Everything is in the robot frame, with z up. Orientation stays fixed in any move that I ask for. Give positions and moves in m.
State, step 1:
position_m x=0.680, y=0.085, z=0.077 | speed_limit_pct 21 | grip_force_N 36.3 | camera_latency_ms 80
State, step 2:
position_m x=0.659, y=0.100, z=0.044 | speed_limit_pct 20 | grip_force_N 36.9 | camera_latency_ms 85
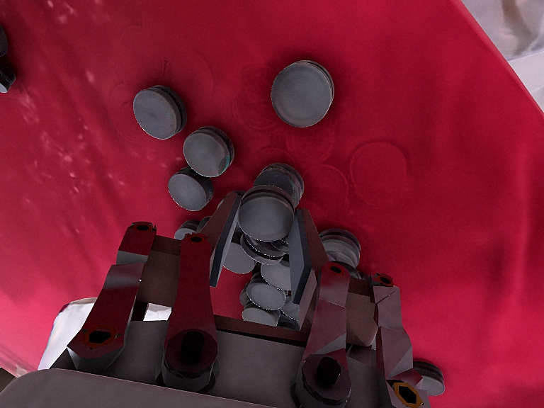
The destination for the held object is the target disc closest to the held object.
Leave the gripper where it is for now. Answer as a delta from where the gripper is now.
x=0.000, y=0.000, z=0.000
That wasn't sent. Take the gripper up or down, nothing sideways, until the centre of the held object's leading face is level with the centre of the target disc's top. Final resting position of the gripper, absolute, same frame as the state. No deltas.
x=0.659, y=0.100, z=0.023
